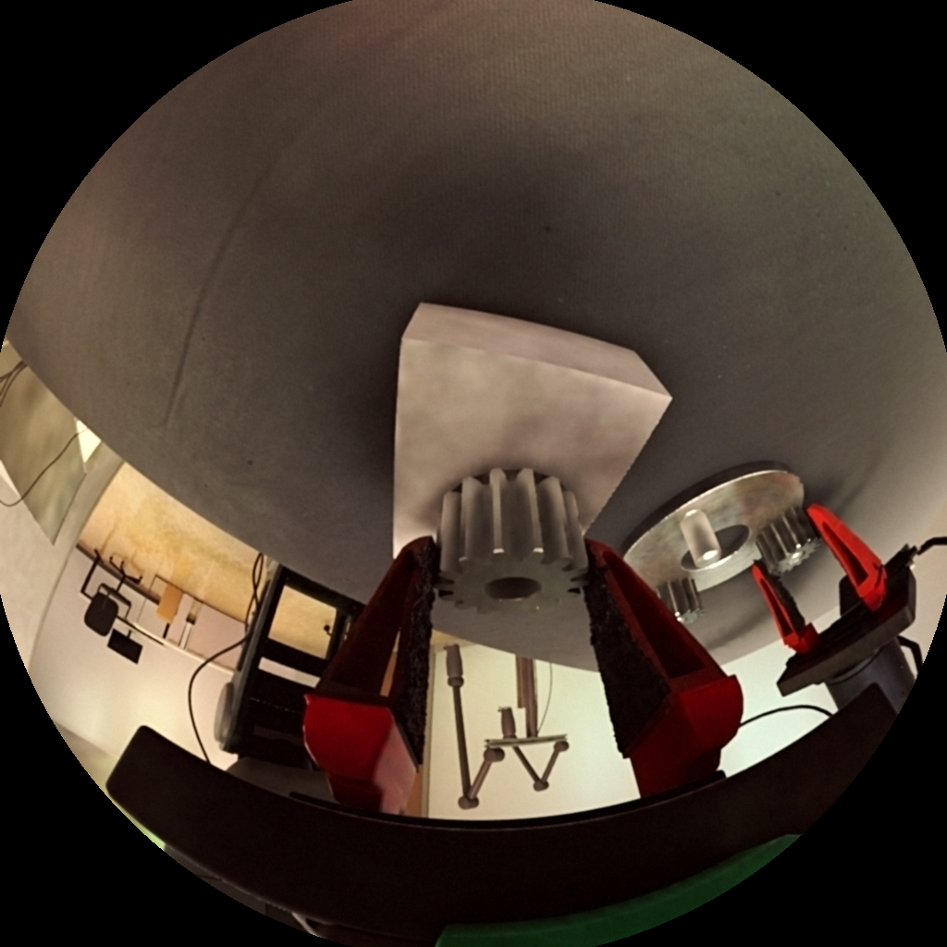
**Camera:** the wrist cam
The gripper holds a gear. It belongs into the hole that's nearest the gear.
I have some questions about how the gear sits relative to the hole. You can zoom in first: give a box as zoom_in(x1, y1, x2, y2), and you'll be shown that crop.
zoom_in(400, 420, 650, 670)
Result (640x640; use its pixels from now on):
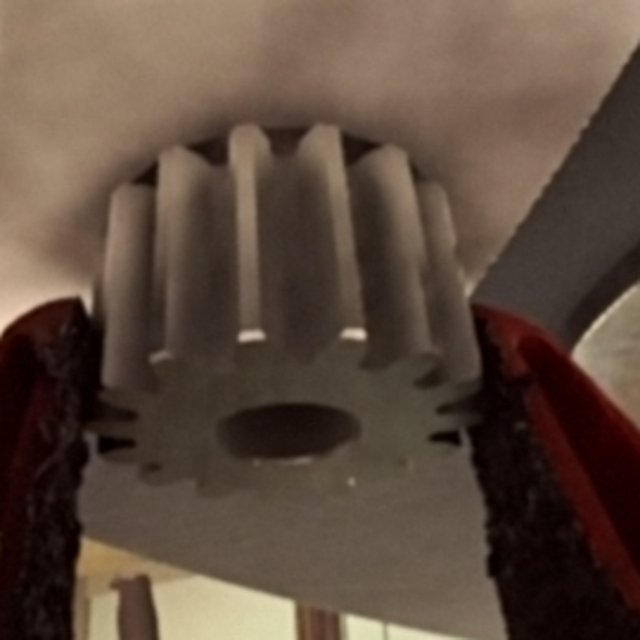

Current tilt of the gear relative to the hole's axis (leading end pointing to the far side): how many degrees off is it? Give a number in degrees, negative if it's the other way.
-1.1

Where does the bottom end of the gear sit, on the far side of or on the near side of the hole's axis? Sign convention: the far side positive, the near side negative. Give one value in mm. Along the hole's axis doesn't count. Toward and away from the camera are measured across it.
-4.5

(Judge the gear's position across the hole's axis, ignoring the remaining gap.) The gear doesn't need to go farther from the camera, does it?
Yes, it does.
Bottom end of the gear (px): (275, 244)
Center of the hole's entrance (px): (275, 249)
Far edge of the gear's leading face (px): (281, 334)
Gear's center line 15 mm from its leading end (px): (281, 352)
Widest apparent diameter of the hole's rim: 342 px
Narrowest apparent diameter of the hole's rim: 211 px
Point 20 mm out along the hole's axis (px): (284, 389)
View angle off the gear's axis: 53.4 deg
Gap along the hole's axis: 2.6 mm
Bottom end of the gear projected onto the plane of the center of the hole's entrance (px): (274, 227)
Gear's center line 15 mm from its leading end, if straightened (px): (282, 351)
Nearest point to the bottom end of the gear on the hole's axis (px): (276, 266)
